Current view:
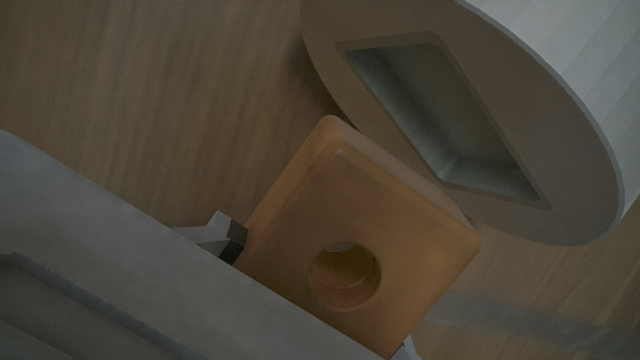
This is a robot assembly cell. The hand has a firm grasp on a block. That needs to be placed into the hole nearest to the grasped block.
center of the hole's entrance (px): [438, 124]
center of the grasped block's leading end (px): [402, 171]
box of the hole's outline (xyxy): [341, 41, 543, 202]
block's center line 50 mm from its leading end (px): [307, 293]
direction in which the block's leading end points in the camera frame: [0.58, -0.78, -0.23]
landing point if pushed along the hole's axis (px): [432, 136]
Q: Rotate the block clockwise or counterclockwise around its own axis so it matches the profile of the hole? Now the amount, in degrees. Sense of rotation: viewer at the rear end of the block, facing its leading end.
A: clockwise, 14 deg
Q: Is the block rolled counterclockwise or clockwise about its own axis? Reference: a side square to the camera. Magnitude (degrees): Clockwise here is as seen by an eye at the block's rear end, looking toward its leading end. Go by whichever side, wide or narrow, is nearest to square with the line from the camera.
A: clockwise, 19 deg
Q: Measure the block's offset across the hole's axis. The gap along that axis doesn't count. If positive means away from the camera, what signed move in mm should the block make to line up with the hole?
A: -9.6 mm
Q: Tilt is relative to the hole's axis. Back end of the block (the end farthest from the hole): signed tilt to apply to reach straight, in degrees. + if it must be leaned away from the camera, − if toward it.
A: -27°
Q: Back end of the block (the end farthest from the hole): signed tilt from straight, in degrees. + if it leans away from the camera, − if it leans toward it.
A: 27°
